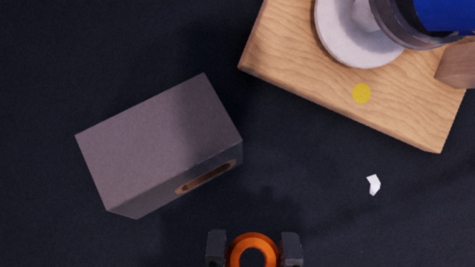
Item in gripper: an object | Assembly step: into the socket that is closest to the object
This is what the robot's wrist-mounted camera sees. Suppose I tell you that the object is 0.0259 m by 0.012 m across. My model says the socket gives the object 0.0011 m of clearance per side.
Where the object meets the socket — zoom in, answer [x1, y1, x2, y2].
[100, 87, 280, 267]
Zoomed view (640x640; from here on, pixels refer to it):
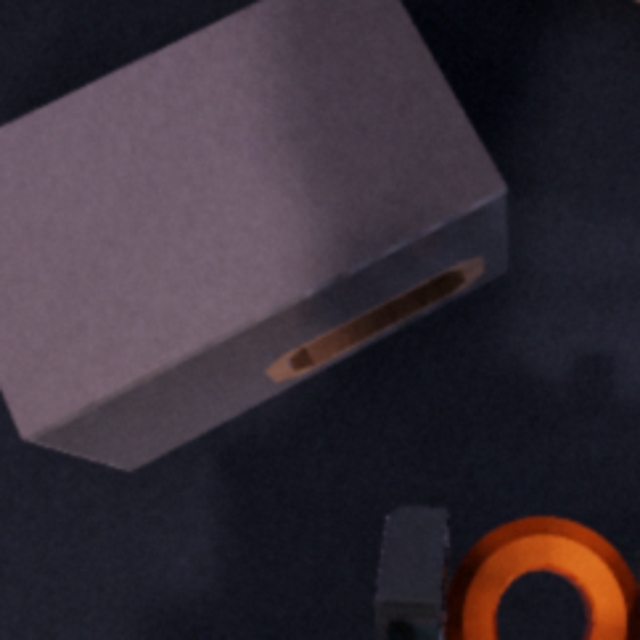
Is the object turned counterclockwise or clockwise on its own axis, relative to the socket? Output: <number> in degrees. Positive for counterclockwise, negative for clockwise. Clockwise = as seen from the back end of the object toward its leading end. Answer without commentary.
-2
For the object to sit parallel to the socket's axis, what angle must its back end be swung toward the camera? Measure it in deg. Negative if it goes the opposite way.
0
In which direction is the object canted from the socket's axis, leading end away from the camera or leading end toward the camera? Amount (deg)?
0°
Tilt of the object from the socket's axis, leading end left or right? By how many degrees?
0°
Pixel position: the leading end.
(496, 529)
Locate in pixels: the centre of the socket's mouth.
(378, 320)
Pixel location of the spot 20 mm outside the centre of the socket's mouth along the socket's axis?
(443, 444)
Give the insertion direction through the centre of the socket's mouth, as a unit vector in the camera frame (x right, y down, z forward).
[-0.48, -0.84, 0.27]
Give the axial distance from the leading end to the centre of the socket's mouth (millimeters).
34 mm
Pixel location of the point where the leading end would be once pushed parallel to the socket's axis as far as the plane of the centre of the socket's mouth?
(382, 313)
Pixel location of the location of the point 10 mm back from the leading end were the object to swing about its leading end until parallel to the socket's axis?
(531, 598)
